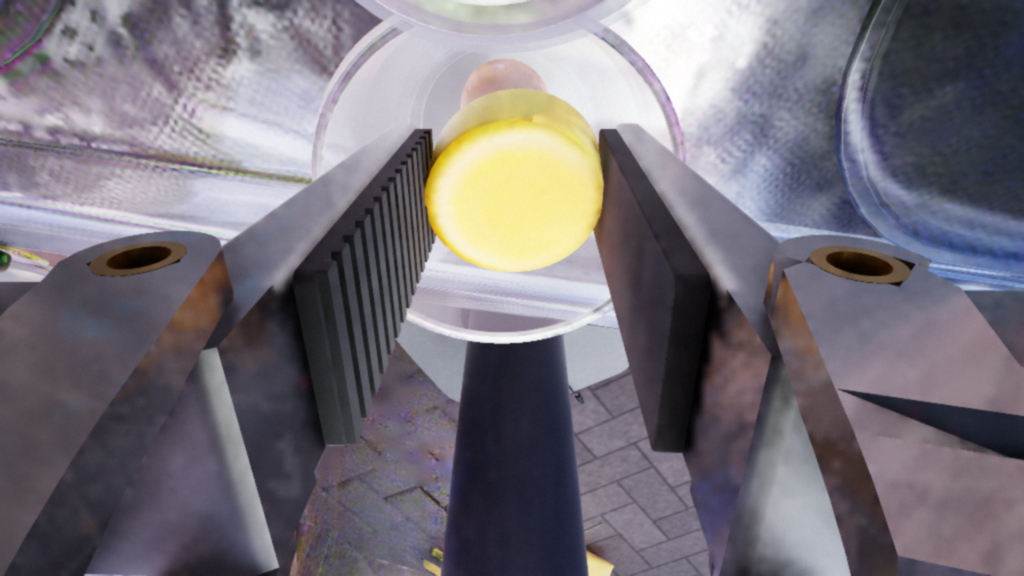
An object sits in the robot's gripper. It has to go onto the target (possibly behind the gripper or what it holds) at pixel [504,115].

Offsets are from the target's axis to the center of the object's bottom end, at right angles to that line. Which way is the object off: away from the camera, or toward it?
toward
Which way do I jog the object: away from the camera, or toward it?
away
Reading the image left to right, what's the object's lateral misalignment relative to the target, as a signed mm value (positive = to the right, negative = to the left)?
+2.9 mm
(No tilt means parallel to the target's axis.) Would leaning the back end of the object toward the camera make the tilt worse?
No
